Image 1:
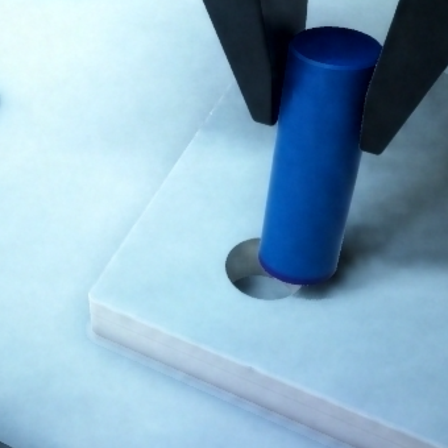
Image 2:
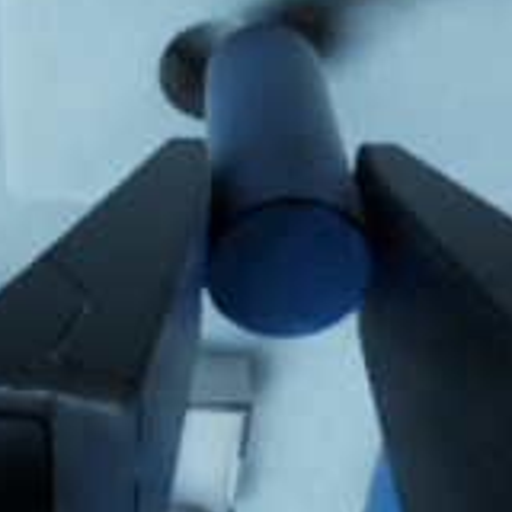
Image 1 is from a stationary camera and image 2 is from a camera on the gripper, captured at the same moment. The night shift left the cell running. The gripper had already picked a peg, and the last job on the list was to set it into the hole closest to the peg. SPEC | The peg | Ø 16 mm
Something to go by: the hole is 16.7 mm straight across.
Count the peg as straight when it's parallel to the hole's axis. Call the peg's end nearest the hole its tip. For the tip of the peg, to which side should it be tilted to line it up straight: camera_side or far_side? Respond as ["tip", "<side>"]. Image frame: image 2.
["tip", "camera_side"]
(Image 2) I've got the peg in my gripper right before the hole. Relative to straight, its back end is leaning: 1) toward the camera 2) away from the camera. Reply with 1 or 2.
1
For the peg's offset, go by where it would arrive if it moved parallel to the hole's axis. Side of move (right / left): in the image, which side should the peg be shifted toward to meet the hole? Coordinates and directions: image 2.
Left
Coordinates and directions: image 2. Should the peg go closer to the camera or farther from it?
Farther
